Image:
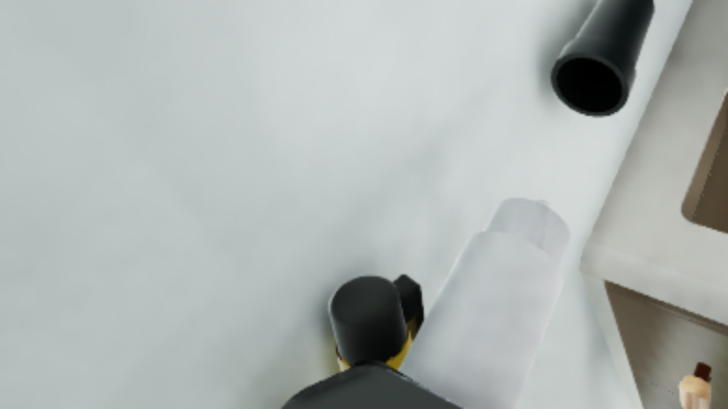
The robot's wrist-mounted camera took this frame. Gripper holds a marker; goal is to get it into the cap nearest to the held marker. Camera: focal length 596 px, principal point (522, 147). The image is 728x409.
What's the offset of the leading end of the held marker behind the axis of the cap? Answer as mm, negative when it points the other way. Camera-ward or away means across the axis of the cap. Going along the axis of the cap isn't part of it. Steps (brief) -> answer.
Leading end at (543, 201), cap at (588, 86)
Gap along the axis ≈ 34.2 mm
Pushed straight in, it lands at (603, 74)
Its miss has a component of 16.6 px toward the viewer
Scale that way ≈ 3.76 px/mm
Offset = 16.6 / 3.76 = 4.4 mm
Answer: -4.4
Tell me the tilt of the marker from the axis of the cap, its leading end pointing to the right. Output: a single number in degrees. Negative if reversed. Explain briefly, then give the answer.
Leading end at (543, 201)
30 mm back along its center line: (466, 372)
If it were straight, that would be at (463, 371)
The difference has a component of 2.6 px to the right
At about 7.73 px/mm, that's 2.6 / 7.73 = 0.3 mm
Its tail end leans asin(0.3 / 30) = 1° that way, so its leading end points to the left
Answer: -1
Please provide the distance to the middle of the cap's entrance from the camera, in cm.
12.3 cm
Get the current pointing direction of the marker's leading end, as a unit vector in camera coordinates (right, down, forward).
[0.36, -0.68, 0.64]
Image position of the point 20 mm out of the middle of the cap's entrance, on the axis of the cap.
(556, 153)
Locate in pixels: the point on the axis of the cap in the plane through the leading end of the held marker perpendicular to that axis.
(528, 211)
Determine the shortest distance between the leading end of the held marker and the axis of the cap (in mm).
4.7
